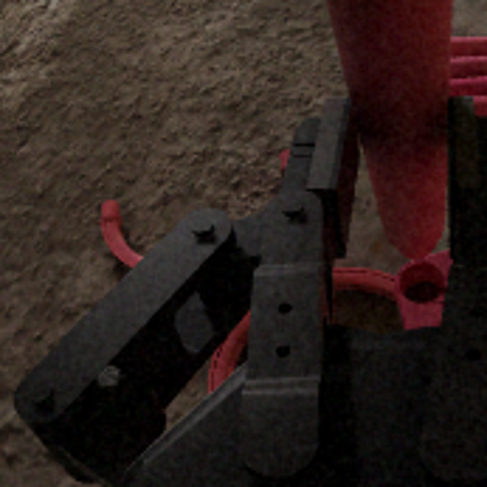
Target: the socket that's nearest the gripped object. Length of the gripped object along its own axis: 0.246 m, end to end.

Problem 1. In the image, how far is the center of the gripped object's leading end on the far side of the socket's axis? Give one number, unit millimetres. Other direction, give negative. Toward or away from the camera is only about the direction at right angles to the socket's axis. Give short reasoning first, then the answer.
Bottom at [415, 239], socket at [421, 282]
Gap along the axis ≈ 34.1 mm
Pushed straight in, it lands at [420, 273]
Its miss has a component of 9.8 px away from the camera
Scale that way ≈ 1.92 px/mm
Offset = 9.8 / 1.92 = 5.1 mm
=> 5.1
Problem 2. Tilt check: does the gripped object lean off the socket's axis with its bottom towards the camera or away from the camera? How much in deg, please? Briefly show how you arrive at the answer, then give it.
If it were straight, the gripped object would be seen about 28° from end-on
It's seen about 15° from end-on
Its top leans 28 - 15 = 13° towards the camera, so its bottom points away from the camera
=> 13 deg away
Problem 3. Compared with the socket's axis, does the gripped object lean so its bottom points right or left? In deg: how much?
1 deg left
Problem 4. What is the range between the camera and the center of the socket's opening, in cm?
33.9 cm
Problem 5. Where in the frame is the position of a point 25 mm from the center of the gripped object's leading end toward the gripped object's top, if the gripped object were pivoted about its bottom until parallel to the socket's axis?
[411, 209]
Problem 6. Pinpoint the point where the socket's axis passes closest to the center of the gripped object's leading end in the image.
[416, 249]
